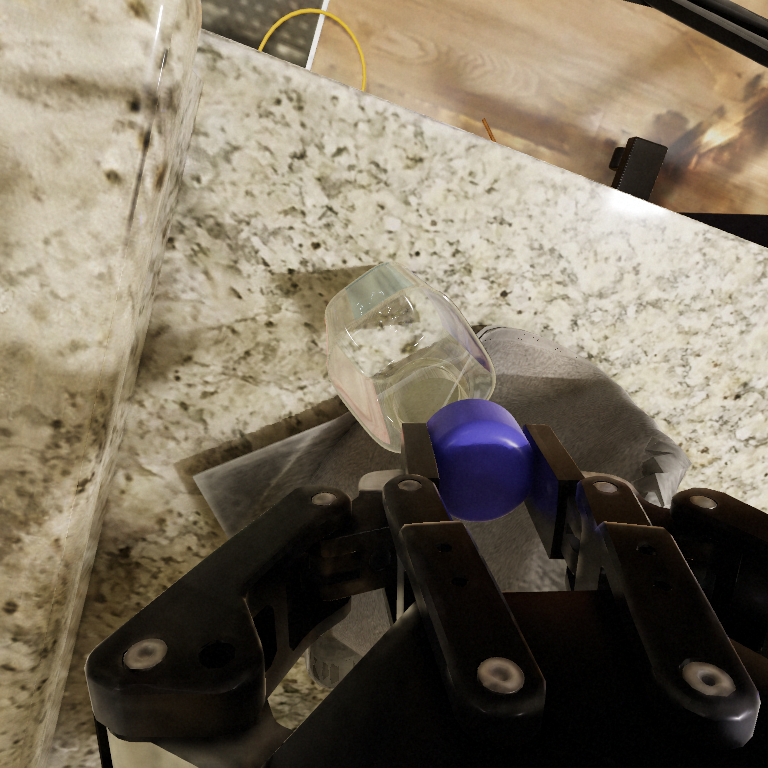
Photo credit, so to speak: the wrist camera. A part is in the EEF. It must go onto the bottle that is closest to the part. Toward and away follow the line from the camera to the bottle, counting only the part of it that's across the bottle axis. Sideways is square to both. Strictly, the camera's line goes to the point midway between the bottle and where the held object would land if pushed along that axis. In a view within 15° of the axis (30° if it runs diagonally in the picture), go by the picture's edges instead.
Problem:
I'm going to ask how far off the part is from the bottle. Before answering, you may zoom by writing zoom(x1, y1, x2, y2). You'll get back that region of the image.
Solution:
zoom(350, 300, 540, 490)
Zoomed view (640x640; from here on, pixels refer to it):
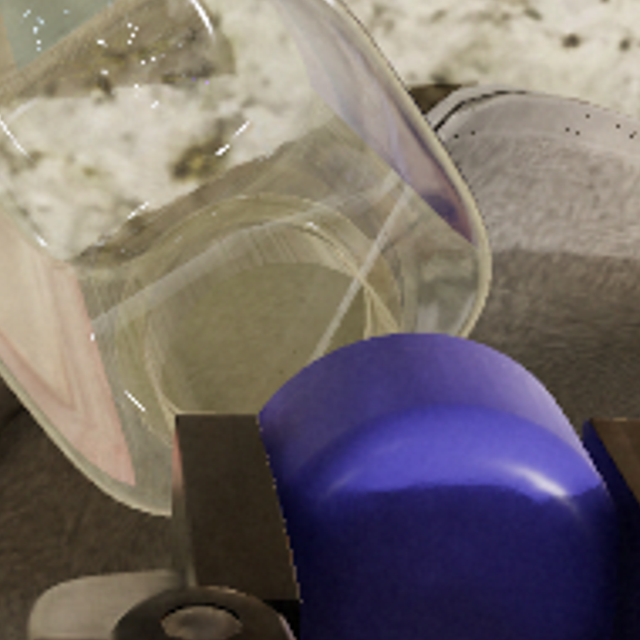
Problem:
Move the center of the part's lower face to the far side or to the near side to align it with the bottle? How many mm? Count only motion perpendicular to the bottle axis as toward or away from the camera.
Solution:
near side, 4 mm
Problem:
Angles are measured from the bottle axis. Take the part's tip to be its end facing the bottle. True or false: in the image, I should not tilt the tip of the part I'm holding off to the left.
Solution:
False
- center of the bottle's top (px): (284, 381)
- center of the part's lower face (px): (404, 495)
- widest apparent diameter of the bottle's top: 250 px
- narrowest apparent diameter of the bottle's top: 228 px
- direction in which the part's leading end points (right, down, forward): [-0.03, -0.32, 0.95]
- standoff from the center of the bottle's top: 27 mm
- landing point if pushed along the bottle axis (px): (341, 390)
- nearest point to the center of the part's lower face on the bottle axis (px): (339, 485)
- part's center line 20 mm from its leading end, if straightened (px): (465, 596)
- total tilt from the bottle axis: 4.0 degrees
